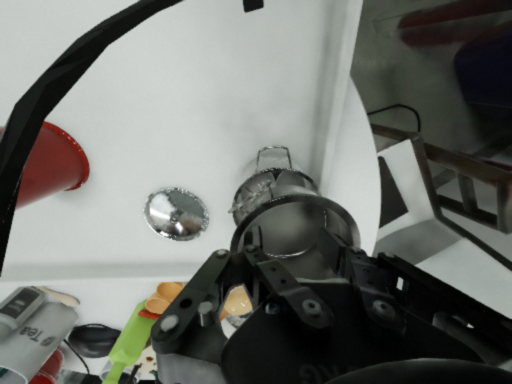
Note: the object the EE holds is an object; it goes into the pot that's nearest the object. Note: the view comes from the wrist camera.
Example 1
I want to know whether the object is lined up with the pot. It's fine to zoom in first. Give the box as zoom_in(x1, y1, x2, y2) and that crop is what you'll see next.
zoom_in(200, 100, 390, 290)
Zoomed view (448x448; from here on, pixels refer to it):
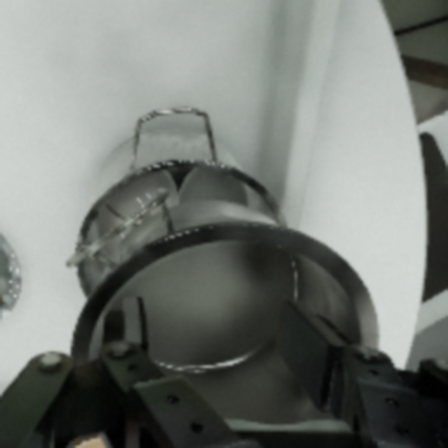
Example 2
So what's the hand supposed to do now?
Tilt the object's tail end 4° to the far side, pivoting on its leading end. Move the object 4.4 mm left and 7.4 mm to the near side. Then slide it straight in.
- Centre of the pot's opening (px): (183, 263)
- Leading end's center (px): (201, 292)
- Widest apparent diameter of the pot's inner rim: 202 px
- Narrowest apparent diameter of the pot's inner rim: 170 px
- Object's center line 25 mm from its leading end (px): (212, 328)
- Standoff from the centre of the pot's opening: 13.9 mm
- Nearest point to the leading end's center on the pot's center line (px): (187, 280)
